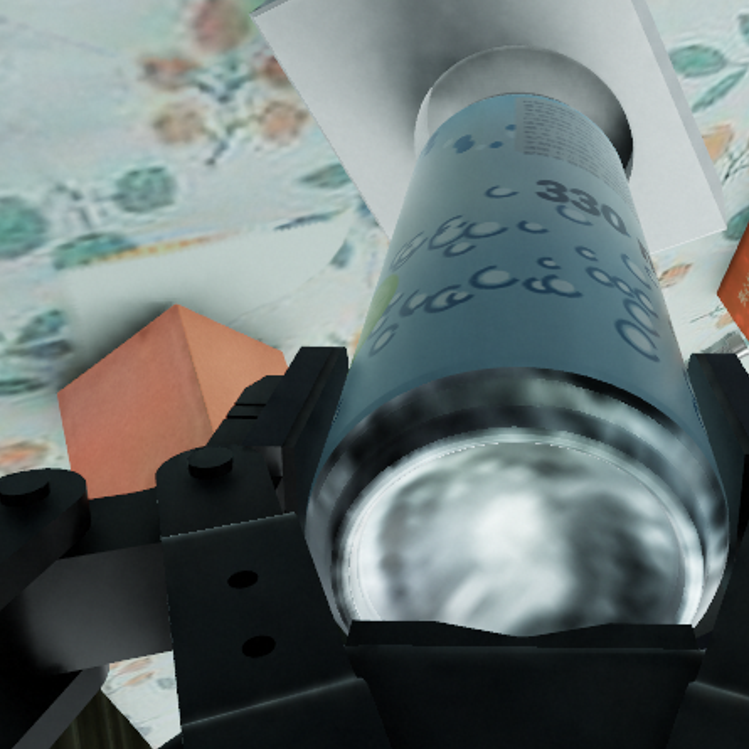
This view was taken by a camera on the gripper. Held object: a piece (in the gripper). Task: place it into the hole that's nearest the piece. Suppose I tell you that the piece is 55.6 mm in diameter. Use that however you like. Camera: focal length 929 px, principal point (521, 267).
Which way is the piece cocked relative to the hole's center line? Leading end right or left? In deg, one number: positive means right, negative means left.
-5
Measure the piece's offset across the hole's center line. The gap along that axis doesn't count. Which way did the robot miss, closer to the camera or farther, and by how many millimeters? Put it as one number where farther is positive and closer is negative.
+3.2 mm
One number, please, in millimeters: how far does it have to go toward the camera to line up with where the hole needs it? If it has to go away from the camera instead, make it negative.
+3.2 mm
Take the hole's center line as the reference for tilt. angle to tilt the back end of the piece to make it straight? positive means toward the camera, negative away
-9°
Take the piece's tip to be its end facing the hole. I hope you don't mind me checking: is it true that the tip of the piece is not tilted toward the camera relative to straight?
Yes
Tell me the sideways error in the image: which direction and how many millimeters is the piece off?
Right, 1.6 mm
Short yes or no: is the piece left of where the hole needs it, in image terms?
No
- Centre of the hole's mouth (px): (522, 152)
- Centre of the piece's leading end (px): (518, 186)
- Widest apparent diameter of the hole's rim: 221 px
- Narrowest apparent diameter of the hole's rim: 199 px
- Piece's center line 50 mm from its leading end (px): (518, 263)
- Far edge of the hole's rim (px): (495, 242)
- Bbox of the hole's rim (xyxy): [414, 45, 633, 247]
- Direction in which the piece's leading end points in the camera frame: [0.00, -0.42, 0.91]
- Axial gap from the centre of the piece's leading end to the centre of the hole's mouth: 13.1 mm
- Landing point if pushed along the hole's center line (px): (525, 164)
